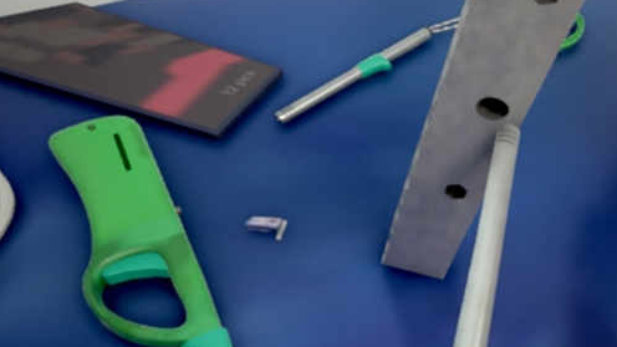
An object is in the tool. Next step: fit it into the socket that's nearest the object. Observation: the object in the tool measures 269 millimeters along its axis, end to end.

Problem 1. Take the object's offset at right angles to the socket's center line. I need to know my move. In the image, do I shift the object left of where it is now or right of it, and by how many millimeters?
Left of it, 6.8 mm
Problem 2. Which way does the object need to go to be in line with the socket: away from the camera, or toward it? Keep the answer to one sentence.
It needs to go toward the camera.
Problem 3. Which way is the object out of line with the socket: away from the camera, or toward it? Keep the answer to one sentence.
It is out of line away from the camera.
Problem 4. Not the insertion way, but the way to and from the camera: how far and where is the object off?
6.0 mm too far from the camera
